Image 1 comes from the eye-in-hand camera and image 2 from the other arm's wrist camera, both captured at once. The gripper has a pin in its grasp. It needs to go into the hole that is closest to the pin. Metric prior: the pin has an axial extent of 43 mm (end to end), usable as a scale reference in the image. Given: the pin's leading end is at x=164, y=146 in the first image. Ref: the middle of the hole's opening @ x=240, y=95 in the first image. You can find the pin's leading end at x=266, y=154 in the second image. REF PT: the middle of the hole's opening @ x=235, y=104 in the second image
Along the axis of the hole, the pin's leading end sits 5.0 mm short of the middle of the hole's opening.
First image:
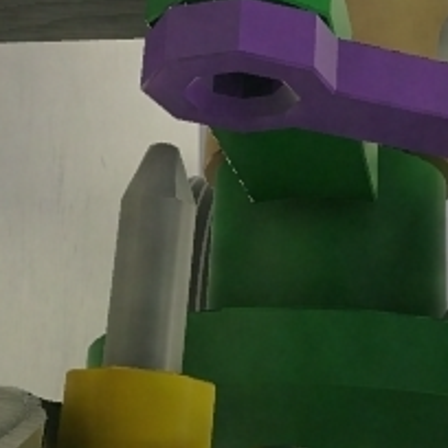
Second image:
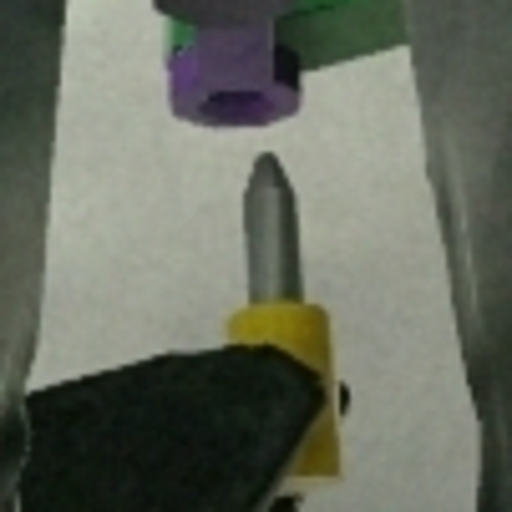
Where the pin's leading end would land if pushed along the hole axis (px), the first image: x=168, y=97
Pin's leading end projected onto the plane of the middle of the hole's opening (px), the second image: x=264, y=119
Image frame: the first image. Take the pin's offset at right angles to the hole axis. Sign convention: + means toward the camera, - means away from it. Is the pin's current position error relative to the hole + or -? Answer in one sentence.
The error is -.
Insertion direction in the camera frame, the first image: [0.06, -0.90, 0.44]
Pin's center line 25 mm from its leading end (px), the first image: x=136, y=415
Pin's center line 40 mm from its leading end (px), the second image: x=288, y=460
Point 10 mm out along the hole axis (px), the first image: x=234, y=194
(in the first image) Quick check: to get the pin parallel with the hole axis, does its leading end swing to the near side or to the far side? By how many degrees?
Far side, 1°
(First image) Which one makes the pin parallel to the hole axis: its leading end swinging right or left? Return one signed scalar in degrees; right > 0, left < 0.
-1
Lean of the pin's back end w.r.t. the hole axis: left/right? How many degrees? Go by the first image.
Left, 1°
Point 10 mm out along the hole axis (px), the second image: x=238, y=175
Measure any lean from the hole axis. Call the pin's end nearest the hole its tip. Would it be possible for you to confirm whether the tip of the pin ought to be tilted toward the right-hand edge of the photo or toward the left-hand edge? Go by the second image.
It ought to be tilted toward the right-hand edge.
